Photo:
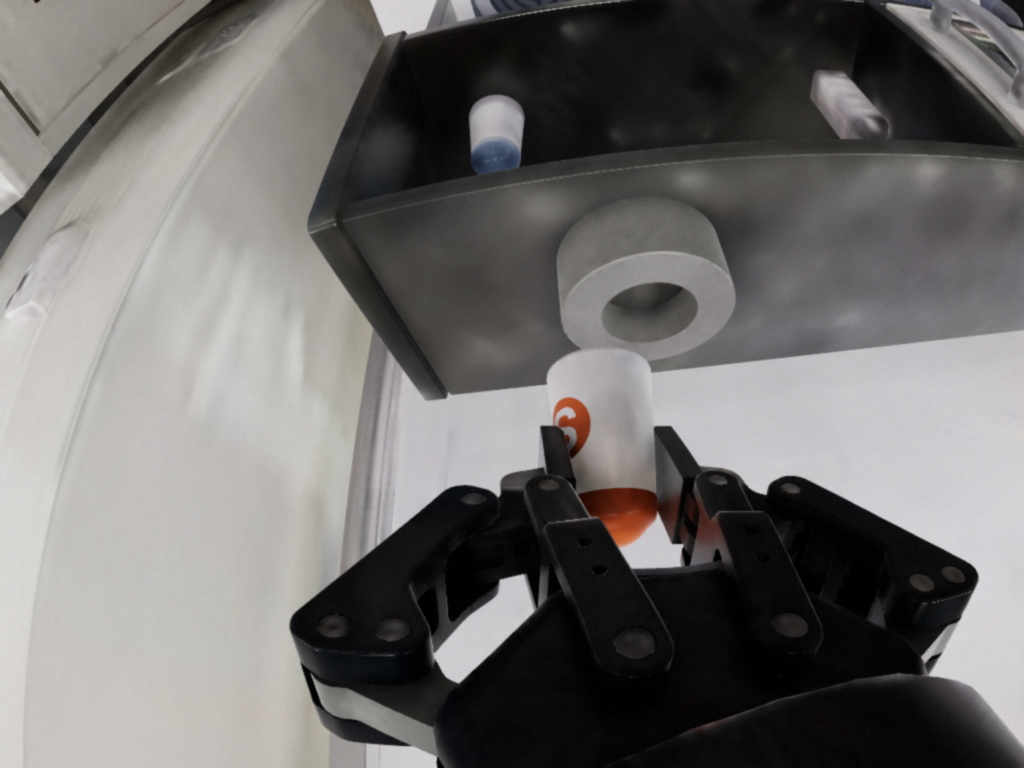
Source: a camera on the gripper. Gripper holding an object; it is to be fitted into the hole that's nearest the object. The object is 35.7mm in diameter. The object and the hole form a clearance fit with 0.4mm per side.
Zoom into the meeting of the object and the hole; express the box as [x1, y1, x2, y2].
[410, 250, 760, 600]
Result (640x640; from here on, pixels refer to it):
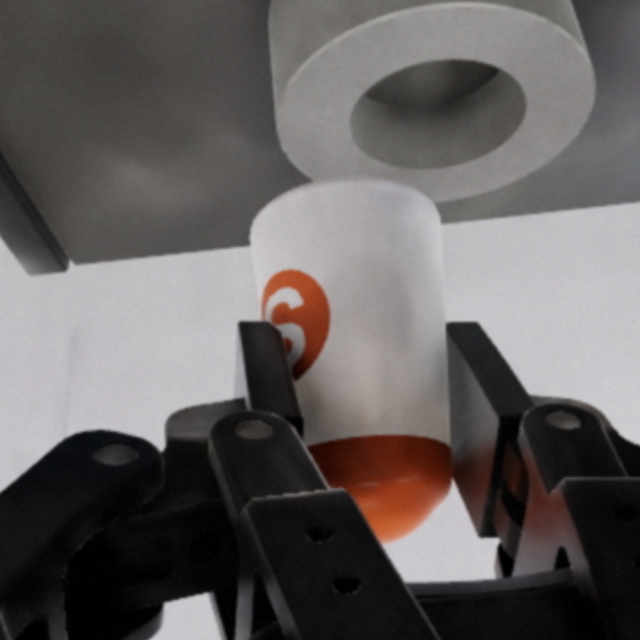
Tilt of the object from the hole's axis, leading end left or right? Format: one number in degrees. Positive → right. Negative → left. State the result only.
0
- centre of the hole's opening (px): (438,118)
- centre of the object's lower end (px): (344,223)
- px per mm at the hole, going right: 4.9
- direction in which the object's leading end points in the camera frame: [-0.01, -0.88, 0.48]
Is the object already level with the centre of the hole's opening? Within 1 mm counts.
no
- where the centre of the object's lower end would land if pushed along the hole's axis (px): (333,122)
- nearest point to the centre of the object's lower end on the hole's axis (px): (456,217)
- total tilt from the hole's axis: 1 degree
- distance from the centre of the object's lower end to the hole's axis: 2.14 cm
